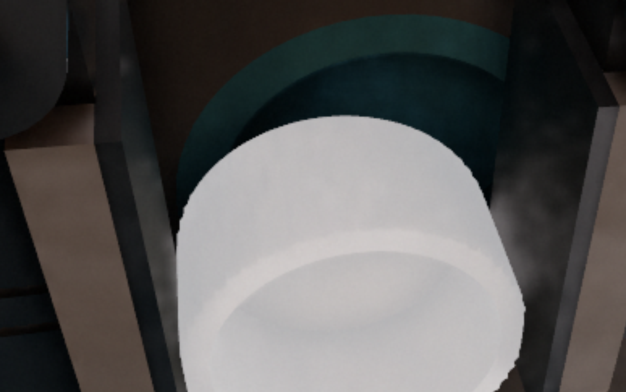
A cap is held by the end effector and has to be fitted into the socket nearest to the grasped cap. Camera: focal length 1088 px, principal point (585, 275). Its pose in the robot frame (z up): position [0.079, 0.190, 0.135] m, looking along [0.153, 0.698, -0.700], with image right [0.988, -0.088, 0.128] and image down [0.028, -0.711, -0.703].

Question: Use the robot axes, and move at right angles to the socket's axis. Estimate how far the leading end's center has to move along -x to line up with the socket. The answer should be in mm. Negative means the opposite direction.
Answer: -6
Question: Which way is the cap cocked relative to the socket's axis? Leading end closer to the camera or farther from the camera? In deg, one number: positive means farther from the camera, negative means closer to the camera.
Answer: 1
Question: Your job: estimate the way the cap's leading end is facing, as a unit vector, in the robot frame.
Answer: [-0.20, 0.98, -0.01]
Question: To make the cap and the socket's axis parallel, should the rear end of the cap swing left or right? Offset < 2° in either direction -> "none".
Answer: none
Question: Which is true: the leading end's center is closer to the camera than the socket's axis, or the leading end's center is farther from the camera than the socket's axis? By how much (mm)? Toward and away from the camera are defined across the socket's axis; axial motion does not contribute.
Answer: Farther, 2 mm
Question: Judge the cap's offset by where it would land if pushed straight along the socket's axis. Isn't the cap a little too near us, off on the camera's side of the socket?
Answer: No
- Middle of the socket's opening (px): (390, 190)
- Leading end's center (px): (336, 229)
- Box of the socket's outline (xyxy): [219, 52, 547, 303]
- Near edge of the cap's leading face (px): (304, 111)
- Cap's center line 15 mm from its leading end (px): (357, 336)
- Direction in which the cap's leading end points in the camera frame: [-0.28, -0.70, 0.66]
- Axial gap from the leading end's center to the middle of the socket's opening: 2 mm
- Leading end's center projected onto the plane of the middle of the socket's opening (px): (332, 214)
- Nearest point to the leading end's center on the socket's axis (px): (394, 204)
